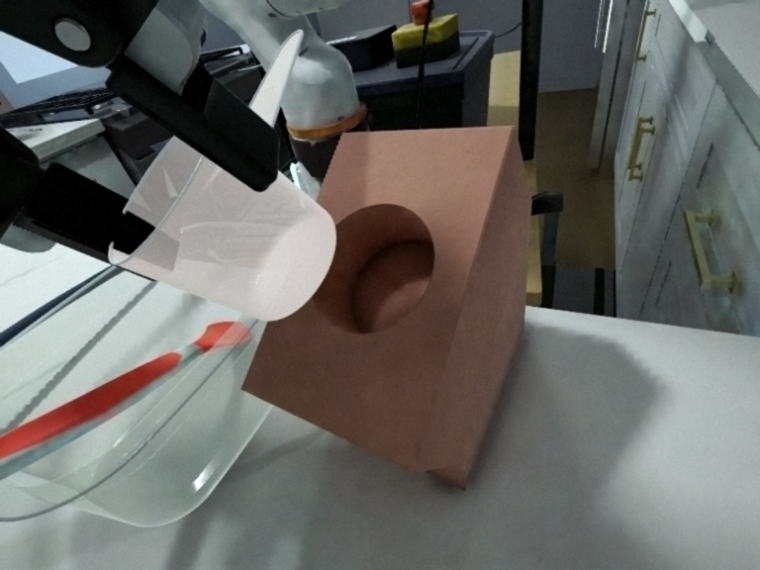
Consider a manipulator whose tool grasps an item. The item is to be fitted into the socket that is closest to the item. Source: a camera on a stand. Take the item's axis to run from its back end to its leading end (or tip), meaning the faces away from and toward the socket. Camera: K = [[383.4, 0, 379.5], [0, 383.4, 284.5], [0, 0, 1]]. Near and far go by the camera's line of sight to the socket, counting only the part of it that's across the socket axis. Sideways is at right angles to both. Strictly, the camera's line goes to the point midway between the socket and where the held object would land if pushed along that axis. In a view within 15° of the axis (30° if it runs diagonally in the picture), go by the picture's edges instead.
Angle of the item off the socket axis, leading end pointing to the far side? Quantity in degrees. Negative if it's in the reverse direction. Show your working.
If it were straight, the item would be seen about 46° from end-on
It's seen about 59° from end-on
Its back end leans 59 - 46 = 13° to the far side, so its leading end points to the near side
=> -13

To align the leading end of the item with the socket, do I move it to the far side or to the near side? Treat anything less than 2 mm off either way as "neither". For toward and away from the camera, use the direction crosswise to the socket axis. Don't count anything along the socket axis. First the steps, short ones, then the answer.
Leading end at [294, 265], socket at [367, 265]
Gap along the axis ≈ 6.3 mm
Pushed straight in, it lands at [304, 271]
Its miss has a component of 48.4 px to the far side
Scale that way ≈ 2.17 px/mm
Offset = 48.4 / 2.17 = 22.3 mm
=> near side
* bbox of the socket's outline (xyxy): [310, 203, 434, 333]
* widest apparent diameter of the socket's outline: 140 px
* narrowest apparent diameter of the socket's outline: 112 px
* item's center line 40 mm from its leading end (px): [187, 201]
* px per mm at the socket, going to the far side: 2.4
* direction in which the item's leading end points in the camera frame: [0.60, 0.41, 0.68]
